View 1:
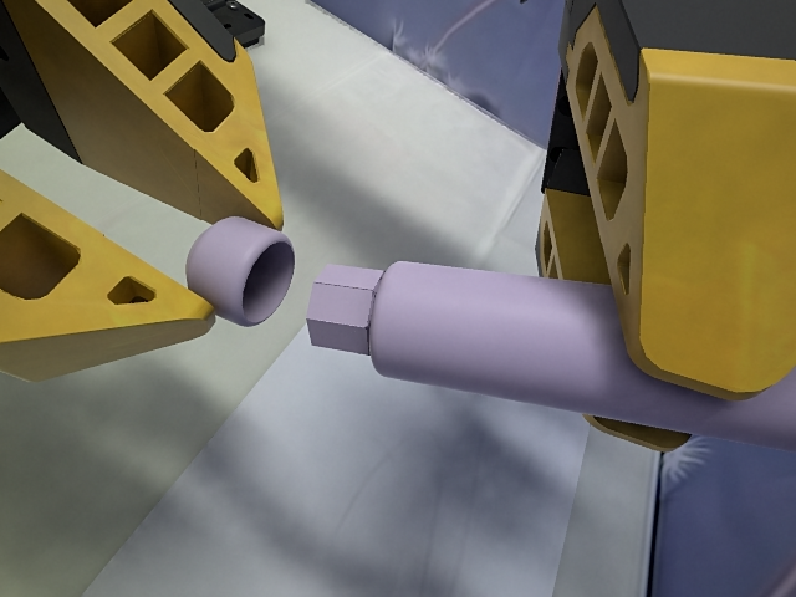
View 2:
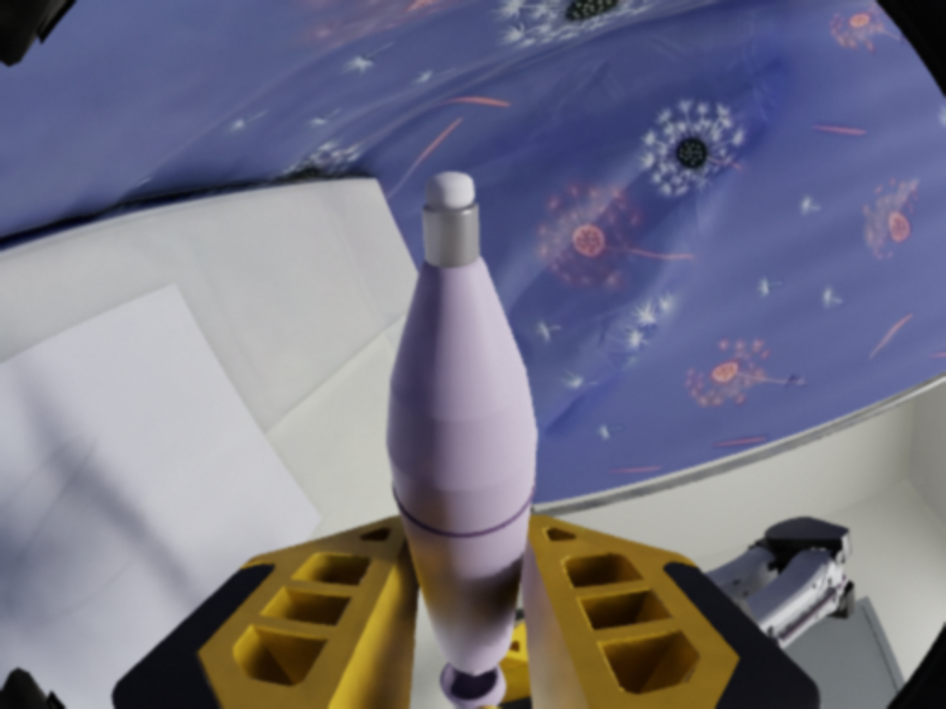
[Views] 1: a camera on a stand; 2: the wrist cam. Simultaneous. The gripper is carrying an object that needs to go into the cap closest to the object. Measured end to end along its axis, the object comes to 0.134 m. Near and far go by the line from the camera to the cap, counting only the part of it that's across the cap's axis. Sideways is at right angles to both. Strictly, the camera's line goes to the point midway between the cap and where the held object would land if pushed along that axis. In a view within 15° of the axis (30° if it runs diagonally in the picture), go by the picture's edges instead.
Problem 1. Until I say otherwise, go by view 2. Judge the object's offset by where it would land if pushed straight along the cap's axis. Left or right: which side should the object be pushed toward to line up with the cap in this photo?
left
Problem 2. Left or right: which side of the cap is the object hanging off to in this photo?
right
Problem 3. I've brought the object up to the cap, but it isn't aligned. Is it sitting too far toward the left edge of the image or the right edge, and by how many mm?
The right edge, 4.8 mm
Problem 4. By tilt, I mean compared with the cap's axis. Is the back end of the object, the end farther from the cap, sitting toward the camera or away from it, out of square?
Toward the camera
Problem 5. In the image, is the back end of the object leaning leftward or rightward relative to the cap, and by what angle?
Rightward, 5°
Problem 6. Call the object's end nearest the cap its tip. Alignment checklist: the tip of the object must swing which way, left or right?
right
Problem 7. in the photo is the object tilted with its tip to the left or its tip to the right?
left
